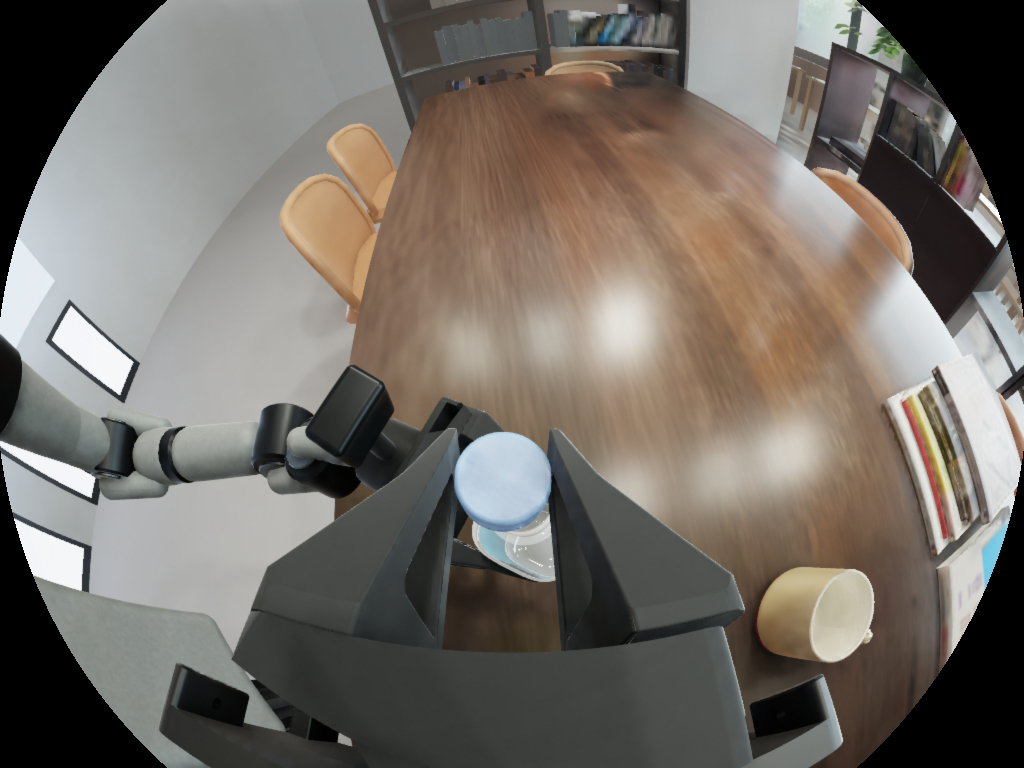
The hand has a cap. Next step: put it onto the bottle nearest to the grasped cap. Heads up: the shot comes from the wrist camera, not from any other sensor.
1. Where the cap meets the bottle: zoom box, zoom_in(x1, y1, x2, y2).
zoom_in(420, 420, 580, 580)
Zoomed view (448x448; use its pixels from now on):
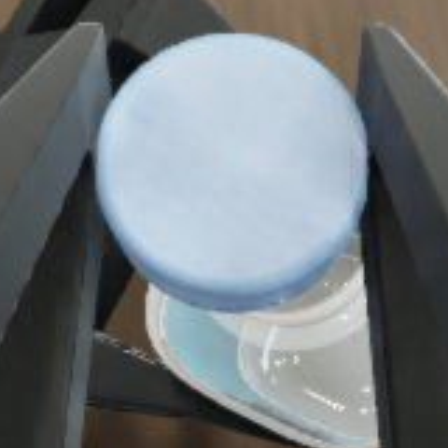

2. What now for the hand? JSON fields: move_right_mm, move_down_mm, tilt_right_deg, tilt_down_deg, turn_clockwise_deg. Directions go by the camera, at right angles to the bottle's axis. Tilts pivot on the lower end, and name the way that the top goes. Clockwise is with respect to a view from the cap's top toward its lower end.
{"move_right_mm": 4.1, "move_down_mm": 1.6, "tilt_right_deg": -9, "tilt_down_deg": 0, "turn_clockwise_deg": 0}
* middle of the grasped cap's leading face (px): (233, 191)
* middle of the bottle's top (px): (278, 219)
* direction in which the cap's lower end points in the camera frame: [-0.01, 0.51, 0.86]

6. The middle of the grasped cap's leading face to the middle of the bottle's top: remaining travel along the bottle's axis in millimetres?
Unclear when looking along the axis: roughly 2 to 16 mm. A look from the side would settle it.
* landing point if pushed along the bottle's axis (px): (247, 209)
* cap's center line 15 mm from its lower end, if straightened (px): (209, 159)
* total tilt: 9 degrees
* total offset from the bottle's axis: 4 mm
